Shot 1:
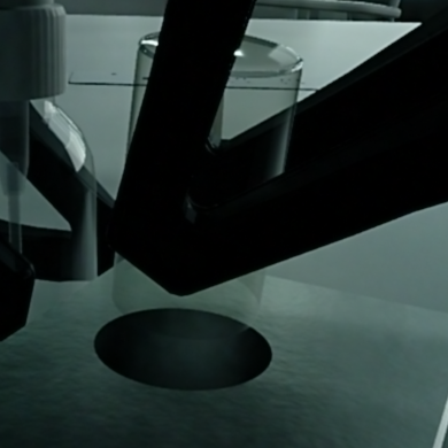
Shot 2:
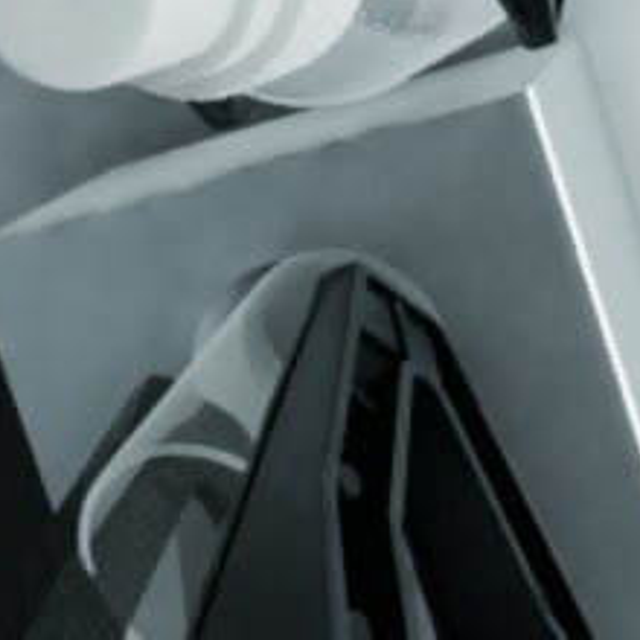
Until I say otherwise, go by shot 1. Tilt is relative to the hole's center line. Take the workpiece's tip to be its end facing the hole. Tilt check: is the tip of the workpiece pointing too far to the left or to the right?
left
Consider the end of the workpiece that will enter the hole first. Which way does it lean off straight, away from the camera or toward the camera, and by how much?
Away from the camera, 7°
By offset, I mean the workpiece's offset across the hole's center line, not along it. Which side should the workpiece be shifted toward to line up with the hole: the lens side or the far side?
the lens side
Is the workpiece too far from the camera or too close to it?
Too far from the camera, by 7.9 mm.
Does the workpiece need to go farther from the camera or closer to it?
Closer to the camera, by 7.9 mm.
